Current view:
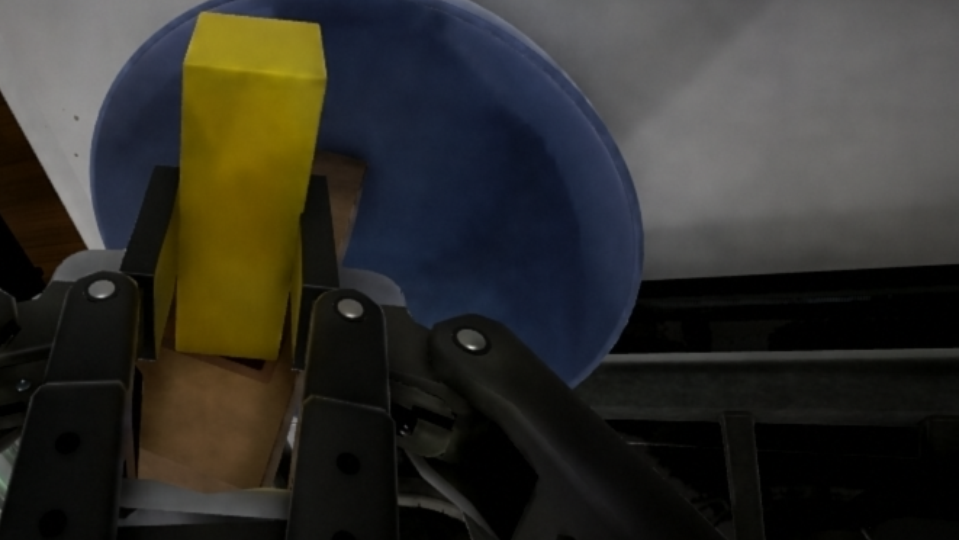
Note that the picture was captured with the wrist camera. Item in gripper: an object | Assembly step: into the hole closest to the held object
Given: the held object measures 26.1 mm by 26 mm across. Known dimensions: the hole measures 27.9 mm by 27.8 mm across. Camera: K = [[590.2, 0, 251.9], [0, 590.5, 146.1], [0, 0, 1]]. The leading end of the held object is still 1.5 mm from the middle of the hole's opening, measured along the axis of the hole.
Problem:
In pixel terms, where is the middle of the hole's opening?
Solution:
[229, 314]

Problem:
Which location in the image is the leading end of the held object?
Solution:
[229, 316]

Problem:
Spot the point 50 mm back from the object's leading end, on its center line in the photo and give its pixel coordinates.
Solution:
[245, 166]

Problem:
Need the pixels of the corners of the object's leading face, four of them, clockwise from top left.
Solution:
[188, 276], [277, 285], [277, 362], [174, 352]

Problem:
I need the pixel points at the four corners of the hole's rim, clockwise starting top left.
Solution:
[202, 267], [291, 295], [261, 371], [160, 335]

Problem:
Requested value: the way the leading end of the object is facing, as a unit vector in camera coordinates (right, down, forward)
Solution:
[-0.09, 0.83, 0.55]

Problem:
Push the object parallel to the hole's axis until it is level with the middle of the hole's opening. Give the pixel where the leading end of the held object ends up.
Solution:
[229, 320]

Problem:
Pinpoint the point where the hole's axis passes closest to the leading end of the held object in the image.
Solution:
[229, 311]

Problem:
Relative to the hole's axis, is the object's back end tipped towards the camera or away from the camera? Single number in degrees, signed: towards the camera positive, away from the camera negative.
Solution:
2

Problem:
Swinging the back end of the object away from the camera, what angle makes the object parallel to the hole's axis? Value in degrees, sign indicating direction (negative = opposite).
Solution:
2

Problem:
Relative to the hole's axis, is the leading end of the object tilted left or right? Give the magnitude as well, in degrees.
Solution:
0°

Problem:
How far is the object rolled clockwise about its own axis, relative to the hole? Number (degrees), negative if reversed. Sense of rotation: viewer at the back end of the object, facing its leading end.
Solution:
-17

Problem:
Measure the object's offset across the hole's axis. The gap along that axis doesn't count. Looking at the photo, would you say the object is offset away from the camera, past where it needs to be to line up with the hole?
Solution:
No

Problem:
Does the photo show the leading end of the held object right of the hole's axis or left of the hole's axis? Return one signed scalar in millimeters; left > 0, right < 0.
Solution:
0
